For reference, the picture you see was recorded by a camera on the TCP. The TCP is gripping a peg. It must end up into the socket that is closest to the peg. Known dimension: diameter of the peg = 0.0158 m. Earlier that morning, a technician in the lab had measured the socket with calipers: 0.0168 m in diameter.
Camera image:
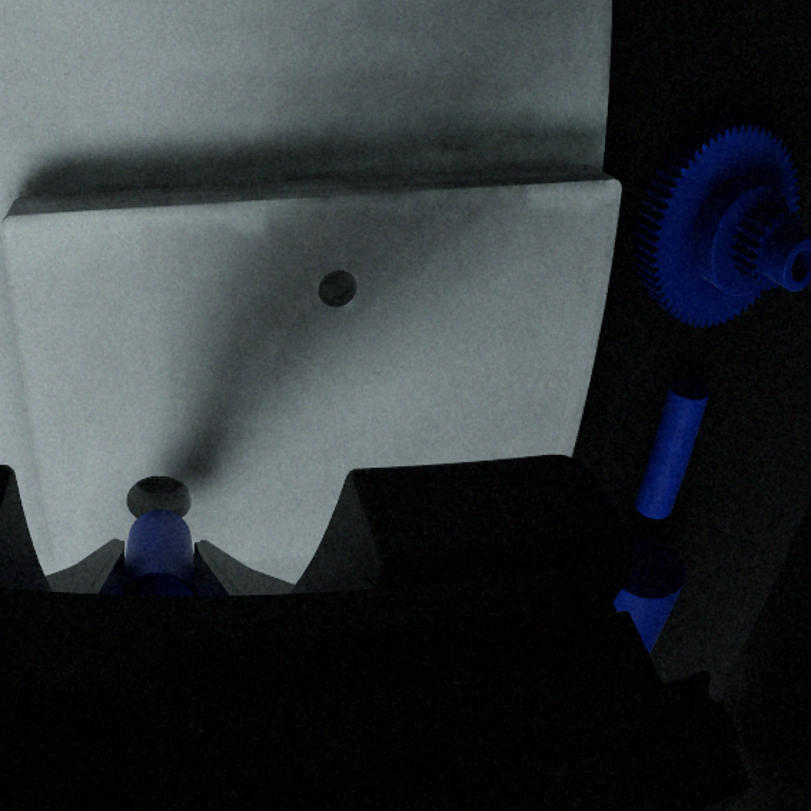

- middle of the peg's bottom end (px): (159, 538)
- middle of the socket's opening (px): (159, 501)
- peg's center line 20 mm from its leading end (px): (159, 563)
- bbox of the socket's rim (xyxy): [127, 476, 191, 524]
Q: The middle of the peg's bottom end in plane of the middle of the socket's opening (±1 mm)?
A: no
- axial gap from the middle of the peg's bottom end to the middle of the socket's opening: 12.3 mm
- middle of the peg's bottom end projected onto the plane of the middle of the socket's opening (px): (159, 507)
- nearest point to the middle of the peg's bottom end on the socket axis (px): (159, 531)
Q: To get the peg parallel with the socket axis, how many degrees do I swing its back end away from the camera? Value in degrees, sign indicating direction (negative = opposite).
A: 26
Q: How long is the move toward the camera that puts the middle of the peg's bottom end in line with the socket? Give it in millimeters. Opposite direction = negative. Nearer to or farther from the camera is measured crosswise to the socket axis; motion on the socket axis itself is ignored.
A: 2.3
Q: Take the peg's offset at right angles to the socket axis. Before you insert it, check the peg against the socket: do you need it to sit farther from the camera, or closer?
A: Closer
